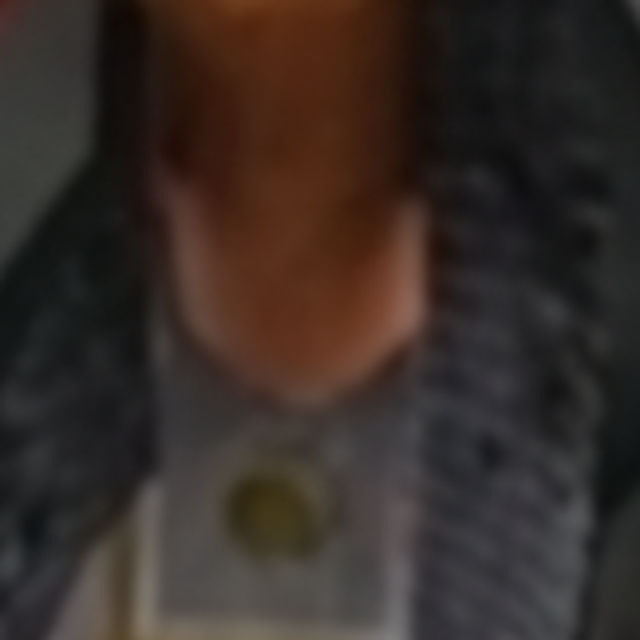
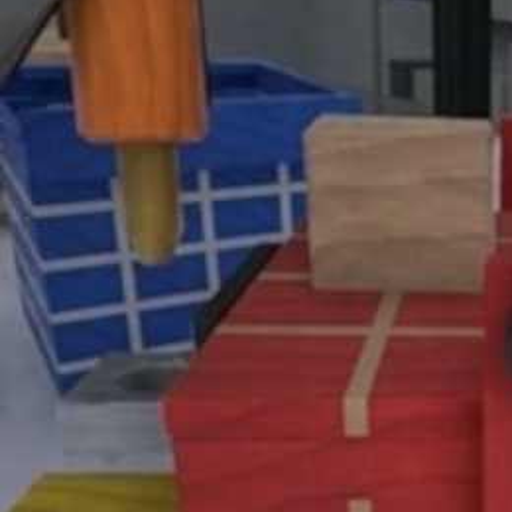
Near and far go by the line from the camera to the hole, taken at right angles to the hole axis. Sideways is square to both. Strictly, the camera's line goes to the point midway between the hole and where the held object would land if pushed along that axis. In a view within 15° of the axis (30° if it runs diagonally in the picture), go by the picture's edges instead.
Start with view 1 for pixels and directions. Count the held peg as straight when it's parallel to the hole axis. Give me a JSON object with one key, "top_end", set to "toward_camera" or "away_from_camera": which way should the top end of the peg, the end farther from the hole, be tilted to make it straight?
{"top_end": "away_from_camera"}
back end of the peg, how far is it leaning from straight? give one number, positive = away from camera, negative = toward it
-5°
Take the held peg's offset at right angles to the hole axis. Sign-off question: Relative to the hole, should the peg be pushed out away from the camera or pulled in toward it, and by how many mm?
In toward the camera, 1.5 mm
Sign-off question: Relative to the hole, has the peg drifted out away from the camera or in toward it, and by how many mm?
Out away from the camera, 1.5 mm
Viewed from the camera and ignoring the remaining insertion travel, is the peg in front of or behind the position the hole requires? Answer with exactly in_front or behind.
behind
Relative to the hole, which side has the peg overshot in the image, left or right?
Left
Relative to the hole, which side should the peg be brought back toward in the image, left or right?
Right
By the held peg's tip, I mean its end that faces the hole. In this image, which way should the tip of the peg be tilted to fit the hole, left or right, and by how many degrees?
Left, 8 degrees
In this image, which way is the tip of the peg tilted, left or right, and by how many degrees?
Right, 8 degrees
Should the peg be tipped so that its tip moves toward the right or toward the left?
Its tip should move toward the left.
